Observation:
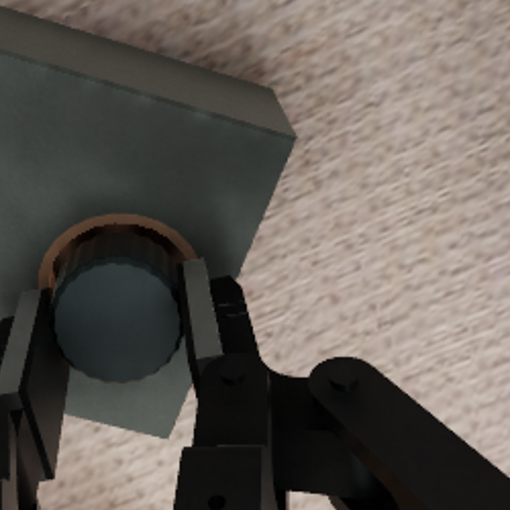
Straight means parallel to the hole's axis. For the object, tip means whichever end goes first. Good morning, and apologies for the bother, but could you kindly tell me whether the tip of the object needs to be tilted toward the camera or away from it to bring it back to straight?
Toward
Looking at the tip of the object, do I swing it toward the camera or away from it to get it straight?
Toward
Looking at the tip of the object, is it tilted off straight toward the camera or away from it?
Away
